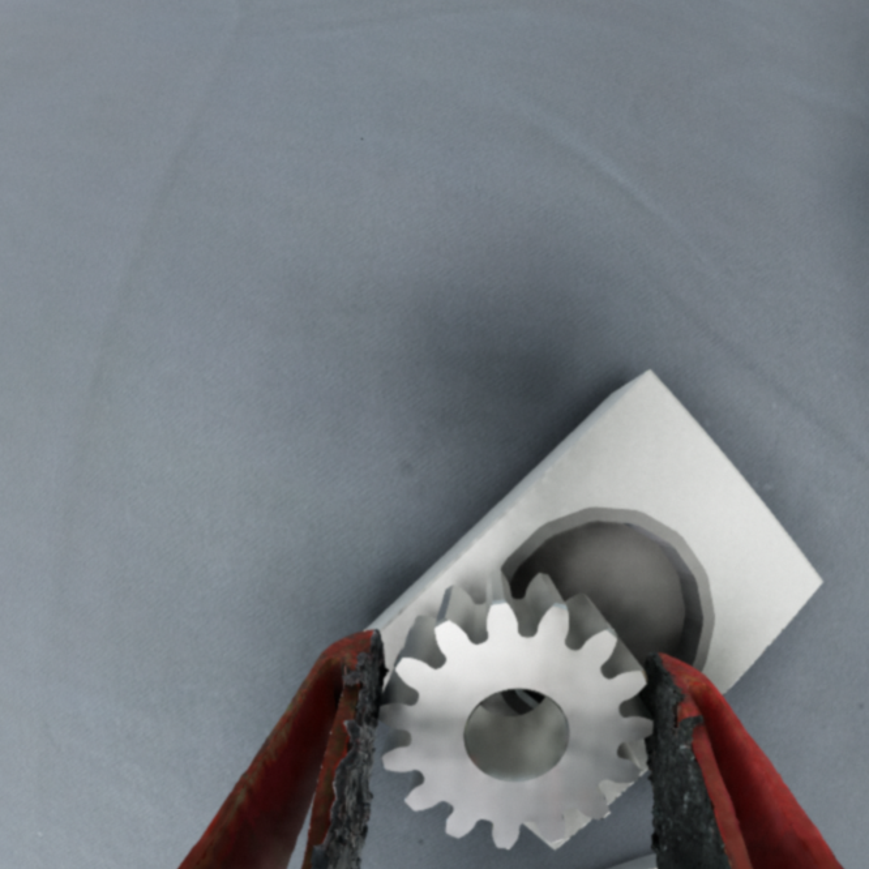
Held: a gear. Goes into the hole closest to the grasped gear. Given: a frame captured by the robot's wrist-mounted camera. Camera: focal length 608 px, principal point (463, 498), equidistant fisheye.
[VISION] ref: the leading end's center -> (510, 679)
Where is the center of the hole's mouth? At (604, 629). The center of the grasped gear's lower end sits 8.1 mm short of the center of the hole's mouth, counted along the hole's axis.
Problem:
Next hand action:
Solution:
Swing the gear's rear end 4° right and 4° up in the image, pivoting on its leading end. Shift the gear 20 mm right and 8 mm up in the image. Then guide it straight in.
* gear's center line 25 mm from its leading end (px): (516, 735)
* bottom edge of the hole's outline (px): (600, 730)
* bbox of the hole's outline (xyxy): [498, 522, 701, 730]
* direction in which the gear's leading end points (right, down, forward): [0.03, -0.05, 1.00]
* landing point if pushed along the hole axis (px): (505, 668)
